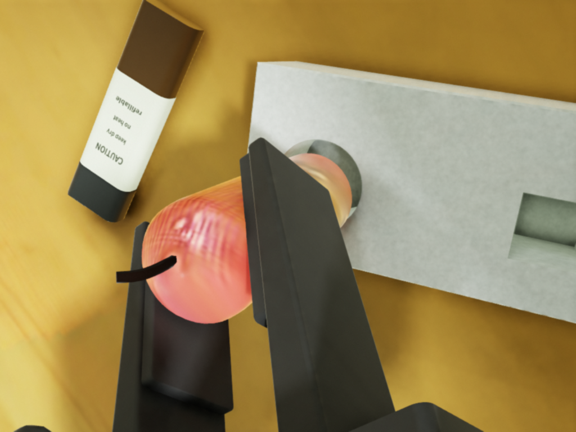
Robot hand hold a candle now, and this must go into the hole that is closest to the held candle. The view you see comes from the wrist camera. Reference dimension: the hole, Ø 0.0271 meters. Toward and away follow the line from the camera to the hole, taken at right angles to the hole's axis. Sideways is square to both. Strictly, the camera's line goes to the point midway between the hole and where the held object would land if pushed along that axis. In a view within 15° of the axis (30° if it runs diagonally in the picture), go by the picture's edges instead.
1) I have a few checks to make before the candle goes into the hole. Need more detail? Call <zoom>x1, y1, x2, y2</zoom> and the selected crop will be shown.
<zoom>110, 50, 450, 390</zoom>
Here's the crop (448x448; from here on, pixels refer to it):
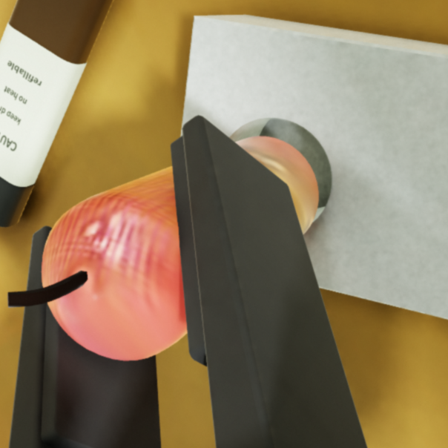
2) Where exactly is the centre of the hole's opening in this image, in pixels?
[273, 177]
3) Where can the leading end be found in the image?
[264, 192]
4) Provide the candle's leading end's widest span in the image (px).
115 px
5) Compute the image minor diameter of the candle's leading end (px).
106 px
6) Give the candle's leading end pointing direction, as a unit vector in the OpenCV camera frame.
[0.36, -0.21, 0.91]
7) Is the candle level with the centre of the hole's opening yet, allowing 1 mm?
Yes
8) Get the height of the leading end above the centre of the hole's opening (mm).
0 mm
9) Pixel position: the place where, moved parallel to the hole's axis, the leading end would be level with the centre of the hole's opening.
[264, 192]
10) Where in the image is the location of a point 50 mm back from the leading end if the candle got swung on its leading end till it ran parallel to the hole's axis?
[173, 250]
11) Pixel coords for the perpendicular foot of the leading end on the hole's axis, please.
[272, 177]
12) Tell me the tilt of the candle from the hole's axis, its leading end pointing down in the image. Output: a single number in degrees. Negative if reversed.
1.1
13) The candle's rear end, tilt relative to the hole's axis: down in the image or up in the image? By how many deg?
Up, 1.1 degrees
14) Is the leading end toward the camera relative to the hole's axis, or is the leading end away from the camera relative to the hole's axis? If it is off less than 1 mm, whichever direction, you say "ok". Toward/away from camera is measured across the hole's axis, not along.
Away
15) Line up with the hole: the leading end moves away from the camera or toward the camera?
Toward
